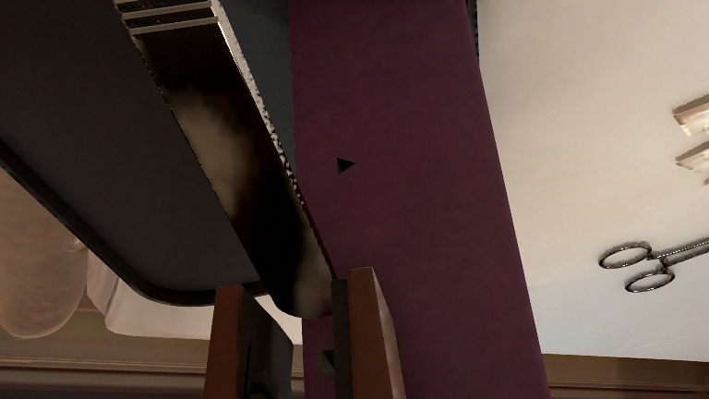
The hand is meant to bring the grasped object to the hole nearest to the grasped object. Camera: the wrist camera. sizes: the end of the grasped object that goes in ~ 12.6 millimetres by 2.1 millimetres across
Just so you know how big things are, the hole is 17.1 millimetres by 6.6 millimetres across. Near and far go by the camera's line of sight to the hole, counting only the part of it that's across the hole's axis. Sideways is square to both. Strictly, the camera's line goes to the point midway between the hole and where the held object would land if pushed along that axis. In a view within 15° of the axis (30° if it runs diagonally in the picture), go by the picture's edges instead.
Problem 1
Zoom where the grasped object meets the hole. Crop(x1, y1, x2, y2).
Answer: crop(190, 89, 500, 399)
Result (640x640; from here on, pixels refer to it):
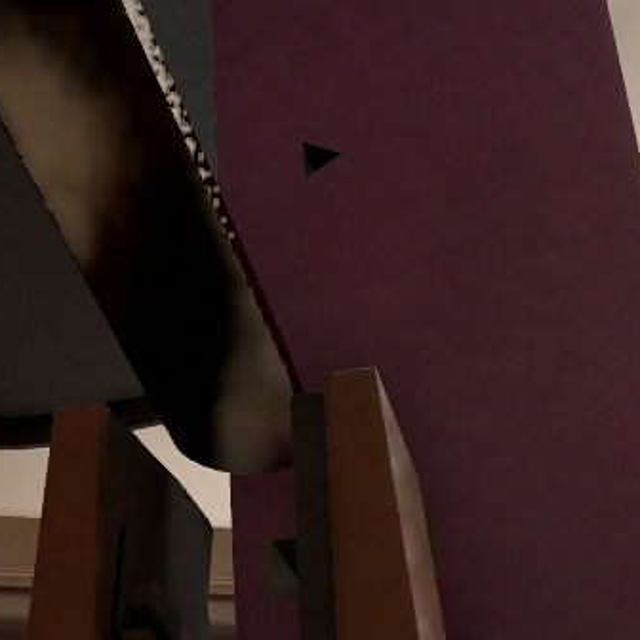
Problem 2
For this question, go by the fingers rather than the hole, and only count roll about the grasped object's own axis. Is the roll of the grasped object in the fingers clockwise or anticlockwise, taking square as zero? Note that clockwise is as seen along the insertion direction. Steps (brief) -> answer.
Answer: Across its leading end, its midline runs from [216, 467] to [304, 460]
Square in the fingers, that would run from [216, 469] to [304, 458]
So it's rolled about 3° clockwise
Answer: Clockwise
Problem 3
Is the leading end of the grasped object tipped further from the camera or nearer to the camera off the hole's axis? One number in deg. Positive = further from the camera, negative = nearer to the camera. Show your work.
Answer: If it were straight, the grasped object would be seen about 26° from end-on
It's seen about 31° from end-on
Its rear end leans 31 - 26 = 5° further from the camera, so its leading end points nearer to the camera
Answer: -5
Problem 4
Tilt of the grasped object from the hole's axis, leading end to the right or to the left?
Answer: Left
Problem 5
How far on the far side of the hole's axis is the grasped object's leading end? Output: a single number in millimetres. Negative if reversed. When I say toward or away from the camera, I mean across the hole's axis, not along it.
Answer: -0.2
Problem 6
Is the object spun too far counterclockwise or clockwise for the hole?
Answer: Clockwise
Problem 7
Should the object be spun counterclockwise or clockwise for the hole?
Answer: Counterclockwise
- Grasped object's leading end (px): [260, 464]
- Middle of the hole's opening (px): [349, 558]
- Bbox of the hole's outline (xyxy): [271, 518, 429, 598]
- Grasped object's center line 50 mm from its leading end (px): [89, 108]
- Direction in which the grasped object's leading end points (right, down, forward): [0.18, 0.59, 0.79]
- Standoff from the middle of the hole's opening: 32.1 mm
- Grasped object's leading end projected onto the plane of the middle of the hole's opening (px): [328, 573]
